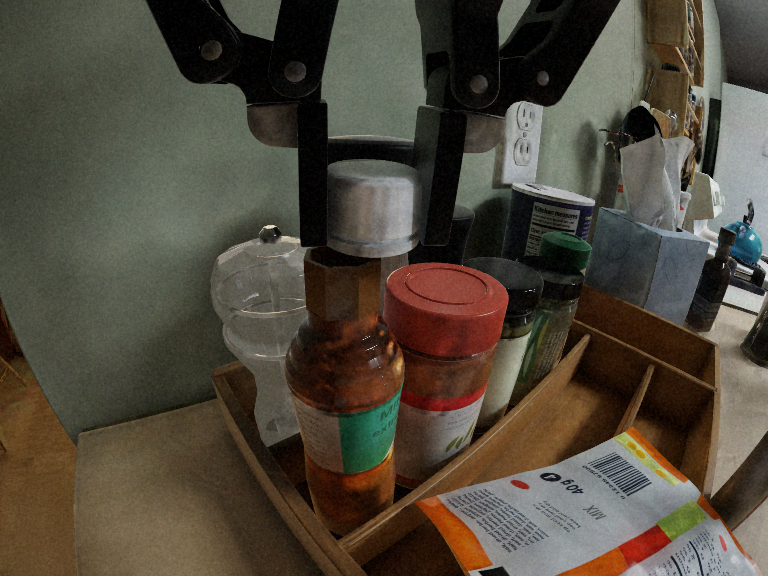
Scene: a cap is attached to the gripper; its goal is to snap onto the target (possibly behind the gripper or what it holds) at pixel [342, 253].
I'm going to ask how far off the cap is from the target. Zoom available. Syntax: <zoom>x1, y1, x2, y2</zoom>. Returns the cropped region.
<zoom>250, 50, 490, 290</zoom>
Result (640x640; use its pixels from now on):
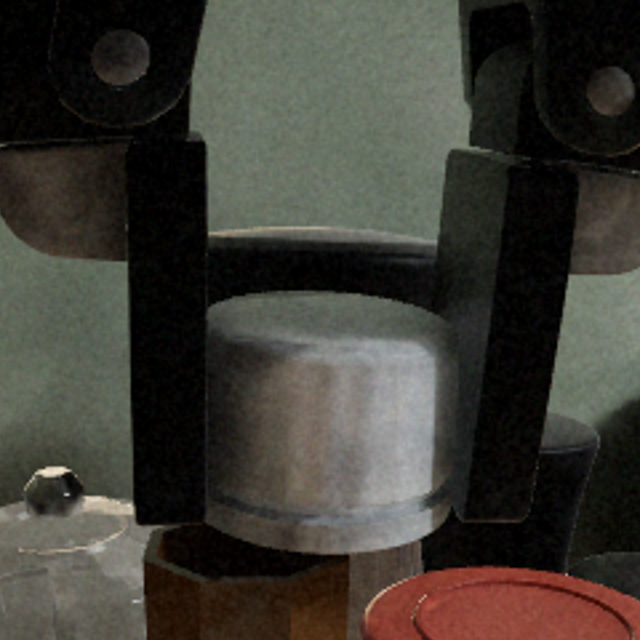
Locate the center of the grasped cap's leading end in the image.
x=318, y=492
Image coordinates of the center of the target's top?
x=246, y=543
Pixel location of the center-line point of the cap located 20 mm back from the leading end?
x=330, y=317
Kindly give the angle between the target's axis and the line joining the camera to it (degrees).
70°
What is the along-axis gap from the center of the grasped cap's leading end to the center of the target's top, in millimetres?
6 mm
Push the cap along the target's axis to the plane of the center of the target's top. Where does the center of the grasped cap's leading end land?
x=316, y=543
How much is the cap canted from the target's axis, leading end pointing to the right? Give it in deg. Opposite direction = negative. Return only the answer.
-1
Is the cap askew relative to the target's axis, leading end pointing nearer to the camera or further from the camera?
further
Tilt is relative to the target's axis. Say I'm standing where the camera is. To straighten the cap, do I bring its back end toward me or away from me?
Away
